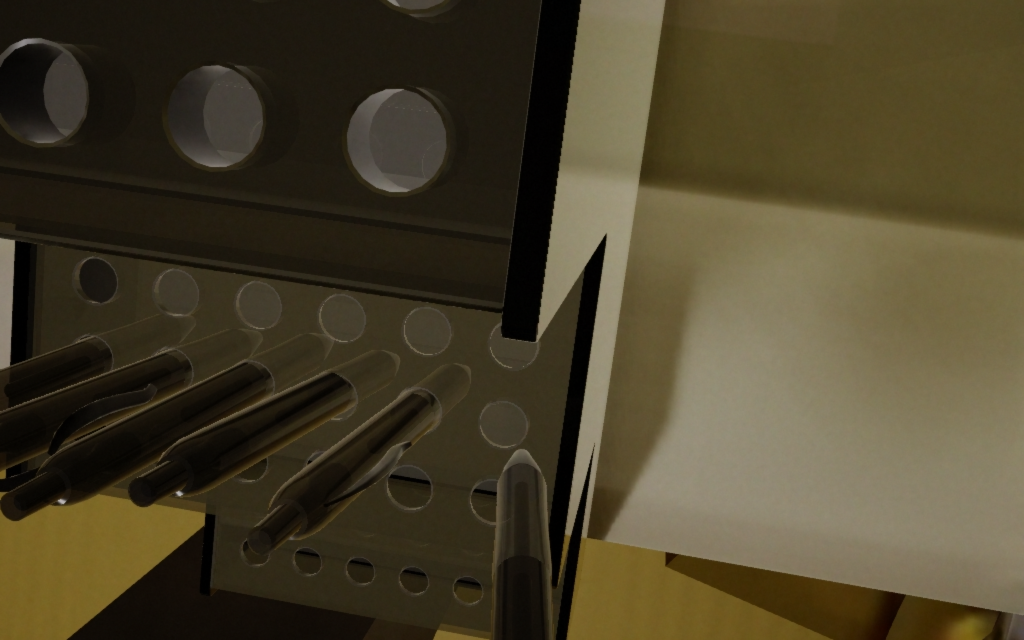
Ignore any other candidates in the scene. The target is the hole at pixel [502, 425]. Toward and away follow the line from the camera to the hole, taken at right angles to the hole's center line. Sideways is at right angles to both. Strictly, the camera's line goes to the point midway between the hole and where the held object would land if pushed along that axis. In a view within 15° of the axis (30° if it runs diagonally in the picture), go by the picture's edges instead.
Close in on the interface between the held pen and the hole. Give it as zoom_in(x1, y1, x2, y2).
zoom_in(420, 350, 590, 520)
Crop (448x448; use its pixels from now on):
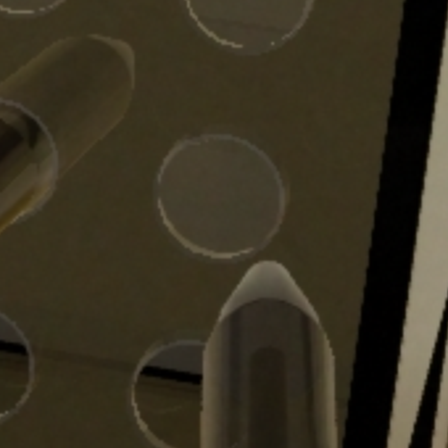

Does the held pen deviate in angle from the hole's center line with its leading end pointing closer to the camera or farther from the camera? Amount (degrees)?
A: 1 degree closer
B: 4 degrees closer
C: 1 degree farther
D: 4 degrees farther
B

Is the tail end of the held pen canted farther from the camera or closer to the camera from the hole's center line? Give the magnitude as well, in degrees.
4 degrees farther

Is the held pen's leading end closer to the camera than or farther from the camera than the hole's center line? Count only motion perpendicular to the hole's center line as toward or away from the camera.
Farther

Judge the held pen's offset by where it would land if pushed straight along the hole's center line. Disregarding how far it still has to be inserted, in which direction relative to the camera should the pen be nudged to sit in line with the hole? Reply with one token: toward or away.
toward

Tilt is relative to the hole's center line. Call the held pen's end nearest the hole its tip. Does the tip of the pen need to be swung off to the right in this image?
Yes.

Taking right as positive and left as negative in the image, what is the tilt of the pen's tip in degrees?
-10°
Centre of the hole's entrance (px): (218, 198)
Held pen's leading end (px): (267, 276)
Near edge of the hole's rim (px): (246, 145)
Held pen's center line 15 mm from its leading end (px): (268, 352)
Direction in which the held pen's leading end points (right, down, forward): [0.01, -0.30, 0.95]
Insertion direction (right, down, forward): [0.14, -0.16, 0.98]
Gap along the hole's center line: 6.3 mm
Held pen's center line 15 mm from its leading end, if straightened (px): (244, 327)
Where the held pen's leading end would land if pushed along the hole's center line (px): (277, 256)
